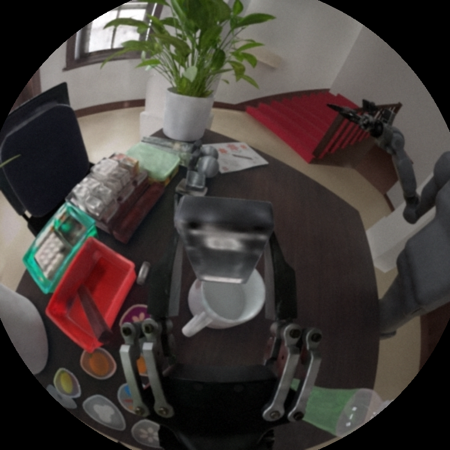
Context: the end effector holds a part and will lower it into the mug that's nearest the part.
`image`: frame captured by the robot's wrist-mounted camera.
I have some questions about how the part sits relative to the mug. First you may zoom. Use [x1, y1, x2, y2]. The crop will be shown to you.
[120, 80, 360, 320]
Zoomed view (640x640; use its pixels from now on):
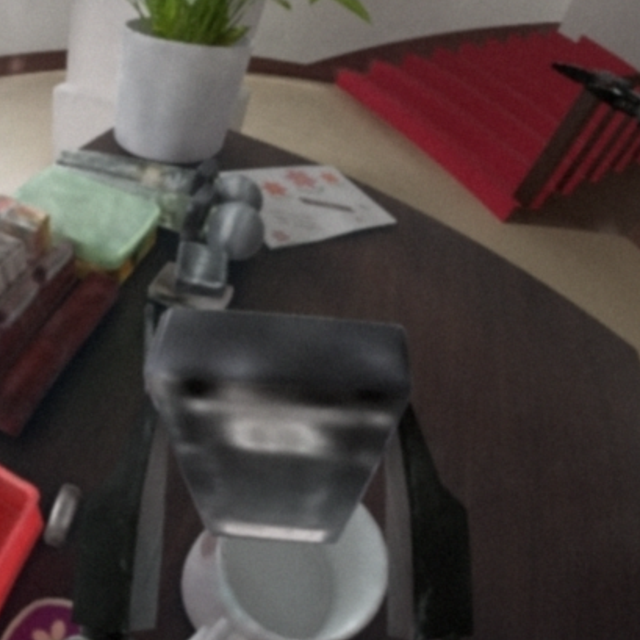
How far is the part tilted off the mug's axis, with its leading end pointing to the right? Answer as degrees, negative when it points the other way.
+16
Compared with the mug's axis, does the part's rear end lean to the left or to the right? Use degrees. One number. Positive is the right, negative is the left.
-16
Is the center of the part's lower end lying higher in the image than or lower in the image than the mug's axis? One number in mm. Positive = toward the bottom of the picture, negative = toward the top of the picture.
-11
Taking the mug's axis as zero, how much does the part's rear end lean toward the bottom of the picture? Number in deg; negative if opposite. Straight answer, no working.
-1
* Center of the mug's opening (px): (308, 558)
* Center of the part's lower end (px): (274, 523)
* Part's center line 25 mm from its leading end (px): (275, 502)
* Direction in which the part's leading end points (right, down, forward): [-0.02, 0.58, 0.82]
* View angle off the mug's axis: 24°
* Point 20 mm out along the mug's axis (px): (325, 547)
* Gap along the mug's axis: 15 mm
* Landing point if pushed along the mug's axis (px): (265, 532)
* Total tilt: 16°
